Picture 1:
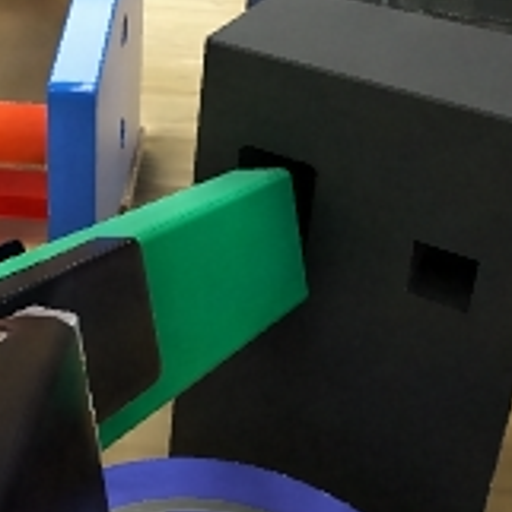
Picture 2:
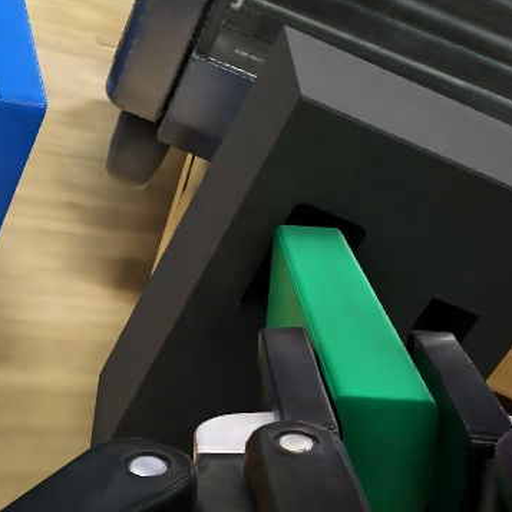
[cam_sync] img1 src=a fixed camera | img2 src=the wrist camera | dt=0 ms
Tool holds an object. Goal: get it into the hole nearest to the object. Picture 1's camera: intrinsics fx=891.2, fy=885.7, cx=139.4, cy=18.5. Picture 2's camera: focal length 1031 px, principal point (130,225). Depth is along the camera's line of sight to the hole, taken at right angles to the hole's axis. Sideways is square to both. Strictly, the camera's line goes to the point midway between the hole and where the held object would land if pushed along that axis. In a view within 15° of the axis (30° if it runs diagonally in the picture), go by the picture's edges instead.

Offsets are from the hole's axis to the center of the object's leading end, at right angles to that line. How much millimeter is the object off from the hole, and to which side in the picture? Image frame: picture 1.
2.0 mm to the right
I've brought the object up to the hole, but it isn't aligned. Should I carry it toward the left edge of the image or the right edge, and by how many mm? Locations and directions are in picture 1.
The left edge, 2.0 mm
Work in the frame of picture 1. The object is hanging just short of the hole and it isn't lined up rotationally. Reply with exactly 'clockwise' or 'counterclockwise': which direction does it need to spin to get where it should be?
clockwise
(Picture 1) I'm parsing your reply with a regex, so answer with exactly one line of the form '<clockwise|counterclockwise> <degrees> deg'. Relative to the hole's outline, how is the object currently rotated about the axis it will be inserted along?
counterclockwise 21 deg
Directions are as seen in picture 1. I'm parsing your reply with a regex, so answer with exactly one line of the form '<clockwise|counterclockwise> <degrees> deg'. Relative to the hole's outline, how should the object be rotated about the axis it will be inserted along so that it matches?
clockwise 21 deg
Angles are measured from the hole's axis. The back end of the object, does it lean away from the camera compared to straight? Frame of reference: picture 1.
No
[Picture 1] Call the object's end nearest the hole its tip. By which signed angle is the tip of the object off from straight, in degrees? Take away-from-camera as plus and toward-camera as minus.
+9°
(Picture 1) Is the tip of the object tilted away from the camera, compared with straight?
Yes
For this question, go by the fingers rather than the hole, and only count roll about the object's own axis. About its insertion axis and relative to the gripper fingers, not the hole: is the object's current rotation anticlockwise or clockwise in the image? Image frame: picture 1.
clockwise
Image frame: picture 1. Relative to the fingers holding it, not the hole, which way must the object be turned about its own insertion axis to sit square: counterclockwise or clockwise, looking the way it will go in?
Counterclockwise
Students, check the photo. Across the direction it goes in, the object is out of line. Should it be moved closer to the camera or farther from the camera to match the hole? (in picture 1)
Closer
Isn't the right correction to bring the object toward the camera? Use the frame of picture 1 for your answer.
Yes
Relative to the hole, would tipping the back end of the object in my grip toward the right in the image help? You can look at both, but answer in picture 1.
Yes
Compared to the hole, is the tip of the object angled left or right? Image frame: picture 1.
Right.
